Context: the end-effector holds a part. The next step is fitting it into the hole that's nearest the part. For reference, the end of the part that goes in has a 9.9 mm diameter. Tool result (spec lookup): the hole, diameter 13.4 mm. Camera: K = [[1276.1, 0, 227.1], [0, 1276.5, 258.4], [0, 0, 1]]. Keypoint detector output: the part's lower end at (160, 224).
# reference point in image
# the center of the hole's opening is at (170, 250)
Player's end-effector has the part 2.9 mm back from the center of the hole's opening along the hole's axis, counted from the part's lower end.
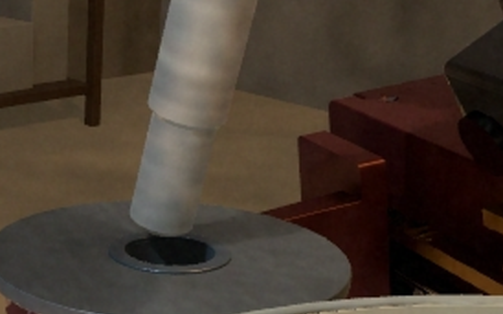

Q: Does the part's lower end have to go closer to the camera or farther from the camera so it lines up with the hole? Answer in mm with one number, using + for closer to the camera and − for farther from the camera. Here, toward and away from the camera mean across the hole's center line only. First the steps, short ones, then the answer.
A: Leading end at (160, 224), hole at (170, 250)
Gap along the axis ≈ 2.9 mm
Pushed straight in, it lands at (159, 242)
Its miss has a component of 7.2 px farther from the camera
Scale that way ≈ 2.1 px/mm
Offset = 7.2 / 2.1 = 3.4 mm
So: 3.4

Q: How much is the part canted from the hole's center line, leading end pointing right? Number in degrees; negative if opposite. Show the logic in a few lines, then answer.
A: Leading end at (160, 224)
30 mm back along its center line: (204, 40)
If it were straight, that would be at (170, 29)
The difference has a component of 34.7 px right
At about 6.92 px/mm, that's 34.7 / 6.92 = 5.0 mm
Its back end leans asin(5.0 / 30) = 10° that way, so its leading end points left
So: -10

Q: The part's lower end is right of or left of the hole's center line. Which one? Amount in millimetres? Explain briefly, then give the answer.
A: Leading end at (160, 224), hole at (170, 250)
Gap along the axis ≈ 2.9 mm
Pushed straight in, it lands at (159, 242)
Its miss has a component of 11.4 px left
Scale that way ≈ 6.54 px/mm
Offset = 11.4 / 6.54 = 1.7 mm
So: 1.7 mm left

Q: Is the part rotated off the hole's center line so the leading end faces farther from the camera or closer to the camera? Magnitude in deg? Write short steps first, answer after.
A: If it were straight, the part would be seen about 72° from end-on
It's seen about 65° from end-on
Its back end leans 72 - 65 = 7° closer to the camera, so its leading end points farther from the camera
So: 7° farther
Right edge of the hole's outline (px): (215, 252)
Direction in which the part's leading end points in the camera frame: [-0.24, 0.87, 0.44]
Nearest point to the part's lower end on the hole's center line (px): (171, 232)
